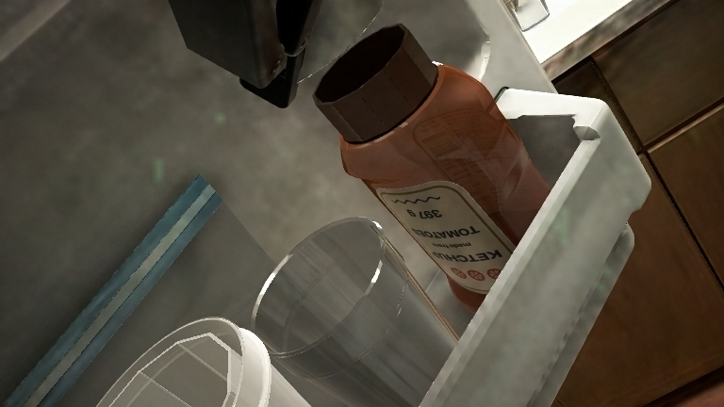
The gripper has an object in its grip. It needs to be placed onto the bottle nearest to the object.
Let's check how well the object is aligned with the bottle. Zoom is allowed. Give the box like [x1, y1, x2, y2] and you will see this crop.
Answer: [200, 0, 450, 250]
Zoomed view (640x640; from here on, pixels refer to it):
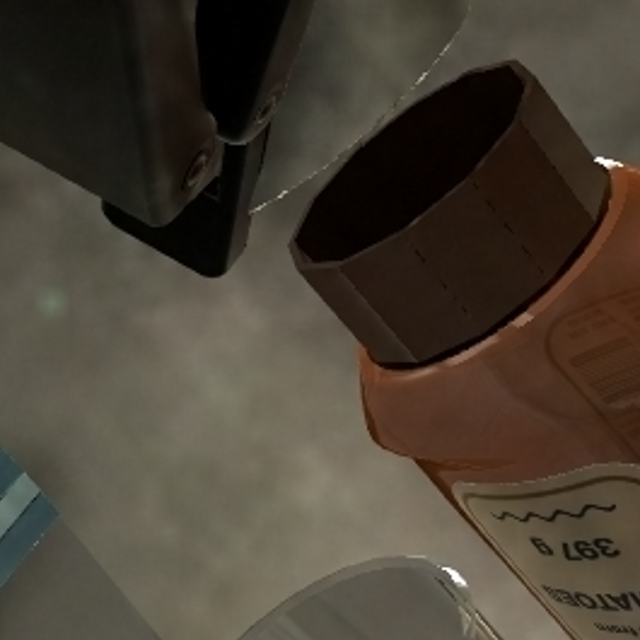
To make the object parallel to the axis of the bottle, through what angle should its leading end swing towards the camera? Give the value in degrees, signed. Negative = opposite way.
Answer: -1
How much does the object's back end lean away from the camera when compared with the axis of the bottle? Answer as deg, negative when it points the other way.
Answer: 1
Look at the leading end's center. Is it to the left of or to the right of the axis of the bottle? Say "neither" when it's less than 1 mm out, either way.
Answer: left
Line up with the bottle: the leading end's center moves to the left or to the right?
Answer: right
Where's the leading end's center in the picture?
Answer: (330, 101)
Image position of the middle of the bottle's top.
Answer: (406, 162)
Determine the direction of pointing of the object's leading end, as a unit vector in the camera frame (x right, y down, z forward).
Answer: [0.60, 0.66, 0.45]
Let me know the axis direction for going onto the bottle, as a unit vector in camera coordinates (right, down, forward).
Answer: [0.60, 0.65, 0.46]
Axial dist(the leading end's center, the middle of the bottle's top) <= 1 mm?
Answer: no
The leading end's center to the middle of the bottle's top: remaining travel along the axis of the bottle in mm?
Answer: 15 mm
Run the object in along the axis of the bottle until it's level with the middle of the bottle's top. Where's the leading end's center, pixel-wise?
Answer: (391, 175)
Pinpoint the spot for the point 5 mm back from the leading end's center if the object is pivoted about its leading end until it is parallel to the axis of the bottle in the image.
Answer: (309, 75)
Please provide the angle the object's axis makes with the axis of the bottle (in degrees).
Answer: 1
